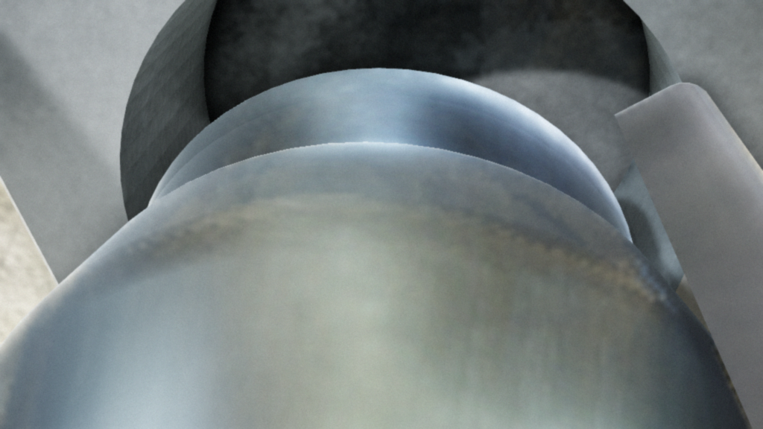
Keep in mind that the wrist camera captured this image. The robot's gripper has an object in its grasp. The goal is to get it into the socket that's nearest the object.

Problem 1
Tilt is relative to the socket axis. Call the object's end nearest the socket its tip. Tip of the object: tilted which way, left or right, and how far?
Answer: 3° to the left

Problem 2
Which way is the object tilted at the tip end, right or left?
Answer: Left

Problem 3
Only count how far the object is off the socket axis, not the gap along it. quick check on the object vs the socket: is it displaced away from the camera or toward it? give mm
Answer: away from the camera, 8 mm

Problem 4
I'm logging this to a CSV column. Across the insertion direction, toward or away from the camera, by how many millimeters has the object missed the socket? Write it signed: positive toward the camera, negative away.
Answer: -8

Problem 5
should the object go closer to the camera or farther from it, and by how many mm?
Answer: closer to the camera, 8 mm
